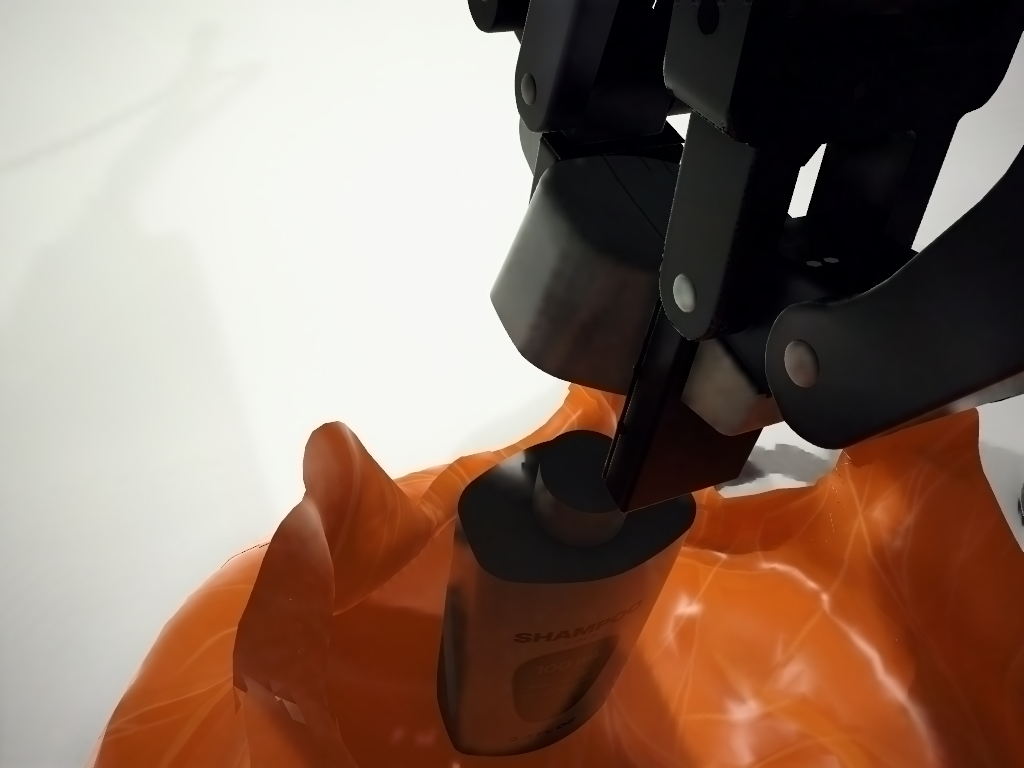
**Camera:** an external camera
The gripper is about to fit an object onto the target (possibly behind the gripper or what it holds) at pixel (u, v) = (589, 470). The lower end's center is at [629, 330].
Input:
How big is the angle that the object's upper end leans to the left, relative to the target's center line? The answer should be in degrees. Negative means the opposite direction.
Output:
-12

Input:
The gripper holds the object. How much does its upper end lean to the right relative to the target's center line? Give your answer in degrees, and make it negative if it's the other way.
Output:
12

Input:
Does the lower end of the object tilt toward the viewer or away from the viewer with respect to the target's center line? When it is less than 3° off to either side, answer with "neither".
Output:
toward

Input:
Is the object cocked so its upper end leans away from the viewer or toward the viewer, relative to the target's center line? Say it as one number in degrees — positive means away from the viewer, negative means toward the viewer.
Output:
13

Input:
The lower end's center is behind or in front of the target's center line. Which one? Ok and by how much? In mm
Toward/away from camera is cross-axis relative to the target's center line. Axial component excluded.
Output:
behind, 2 mm

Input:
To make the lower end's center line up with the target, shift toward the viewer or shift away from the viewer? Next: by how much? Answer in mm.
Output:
toward, 2 mm

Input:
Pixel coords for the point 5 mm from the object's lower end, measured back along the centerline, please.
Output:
[644, 305]

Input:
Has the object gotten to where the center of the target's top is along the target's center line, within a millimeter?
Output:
no

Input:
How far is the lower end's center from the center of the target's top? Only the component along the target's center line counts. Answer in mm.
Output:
34 mm

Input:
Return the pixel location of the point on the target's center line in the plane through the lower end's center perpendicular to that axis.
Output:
[626, 341]

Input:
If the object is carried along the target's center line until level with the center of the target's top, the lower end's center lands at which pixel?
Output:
[591, 459]

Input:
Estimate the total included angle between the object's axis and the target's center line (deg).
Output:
18°
